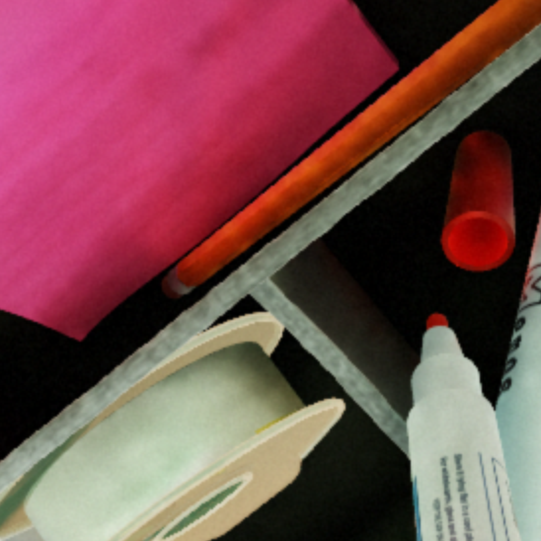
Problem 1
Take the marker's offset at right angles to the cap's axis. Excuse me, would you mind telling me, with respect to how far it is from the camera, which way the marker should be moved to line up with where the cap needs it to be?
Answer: Farther from the camera
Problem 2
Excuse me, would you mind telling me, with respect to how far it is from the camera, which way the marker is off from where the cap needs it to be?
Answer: Too near the camera
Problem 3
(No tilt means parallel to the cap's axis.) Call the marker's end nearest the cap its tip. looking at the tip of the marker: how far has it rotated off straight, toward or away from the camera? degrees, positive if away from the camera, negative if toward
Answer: +2°
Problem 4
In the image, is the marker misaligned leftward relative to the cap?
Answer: Yes
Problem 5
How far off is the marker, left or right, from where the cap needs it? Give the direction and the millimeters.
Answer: 7.0 mm left
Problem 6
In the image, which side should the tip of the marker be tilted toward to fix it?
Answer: Right
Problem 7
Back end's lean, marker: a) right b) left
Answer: a
